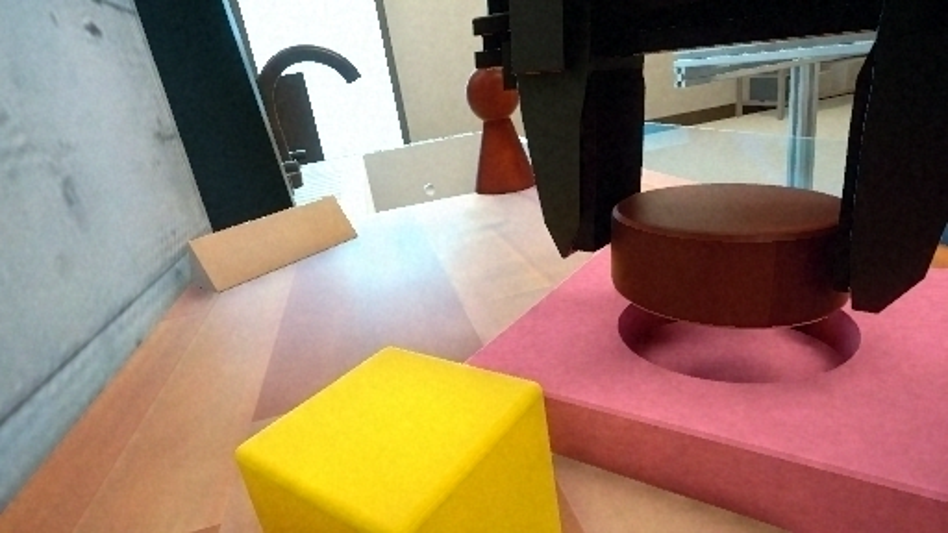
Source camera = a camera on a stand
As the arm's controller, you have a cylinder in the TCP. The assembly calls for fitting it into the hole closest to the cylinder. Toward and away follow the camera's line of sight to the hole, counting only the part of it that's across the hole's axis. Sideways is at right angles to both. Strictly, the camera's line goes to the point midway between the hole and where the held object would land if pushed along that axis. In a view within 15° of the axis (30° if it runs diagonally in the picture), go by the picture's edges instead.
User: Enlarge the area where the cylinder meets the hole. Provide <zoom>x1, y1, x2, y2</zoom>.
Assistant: <zoom>420, 90, 860, 530</zoom>
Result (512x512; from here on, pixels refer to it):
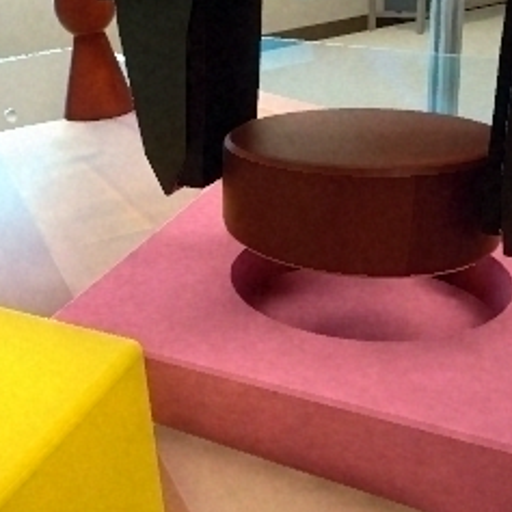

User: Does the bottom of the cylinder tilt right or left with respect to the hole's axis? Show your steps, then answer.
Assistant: Bottom at (350, 227)
10 mm back along its center line: (354, 171)
If it were straight, that would be at (350, 171)
The difference has a component of 4.2 px right
At about 6.7 px/mm, that's 4.2 / 6.7 = 0.6 mm
Its back end leans asin(0.6 / 10) = 3° that way, so its bottom points left
Answer: left

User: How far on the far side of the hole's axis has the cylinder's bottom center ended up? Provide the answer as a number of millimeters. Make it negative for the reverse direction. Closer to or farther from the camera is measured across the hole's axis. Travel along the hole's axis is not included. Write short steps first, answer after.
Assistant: Bottom at (350, 227), hole at (359, 270)
Gap along the axis ≈ 8.8 mm
Pushed straight in, it lands at (350, 273)
Its miss has a component of 3.0 px closer to the camera
Scale that way ≈ 2.65 px/mm
Offset = 3.0 / 2.65 = 1.1 mm
Answer: -1.1

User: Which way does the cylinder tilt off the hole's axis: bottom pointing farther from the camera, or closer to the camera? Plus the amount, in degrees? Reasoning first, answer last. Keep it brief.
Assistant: Bottom at (350, 227)
10 mm back along its center line: (354, 171)
If it were straight, that would be at (350, 171)
The difference has a component of 0.8 px farther from the camera
At about 1.99 px/mm, that's 0.8 / 1.99 = 0.4 mm
Its back end leans asin(0.4 / 10) = 2° that way, so its bottom points closer to the camera
Answer: 2° closer

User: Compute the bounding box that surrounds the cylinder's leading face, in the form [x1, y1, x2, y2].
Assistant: [224, 188, 499, 283]

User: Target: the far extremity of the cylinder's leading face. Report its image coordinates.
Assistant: (351, 188)

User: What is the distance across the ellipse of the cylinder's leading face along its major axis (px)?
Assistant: 276

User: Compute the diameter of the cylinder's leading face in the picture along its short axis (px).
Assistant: 93

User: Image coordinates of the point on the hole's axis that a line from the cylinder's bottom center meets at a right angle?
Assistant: (359, 224)
